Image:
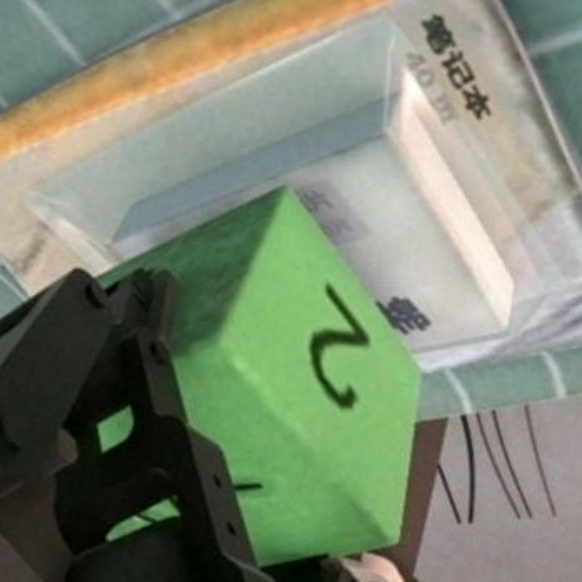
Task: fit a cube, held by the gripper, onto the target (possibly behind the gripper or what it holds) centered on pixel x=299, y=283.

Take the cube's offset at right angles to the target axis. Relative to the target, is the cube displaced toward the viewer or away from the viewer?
Away from the viewer
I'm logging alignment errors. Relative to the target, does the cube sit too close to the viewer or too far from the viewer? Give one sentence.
It sits too far from the viewer.
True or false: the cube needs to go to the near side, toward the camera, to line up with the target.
True
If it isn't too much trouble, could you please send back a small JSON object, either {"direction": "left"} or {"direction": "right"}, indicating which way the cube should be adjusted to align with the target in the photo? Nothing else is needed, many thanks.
{"direction": "right"}
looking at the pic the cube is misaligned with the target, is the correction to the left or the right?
to the right
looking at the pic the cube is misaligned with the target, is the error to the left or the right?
to the left
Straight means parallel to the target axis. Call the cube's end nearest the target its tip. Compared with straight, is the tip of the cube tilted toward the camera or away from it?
The tip is tilted 14° away from the camera.
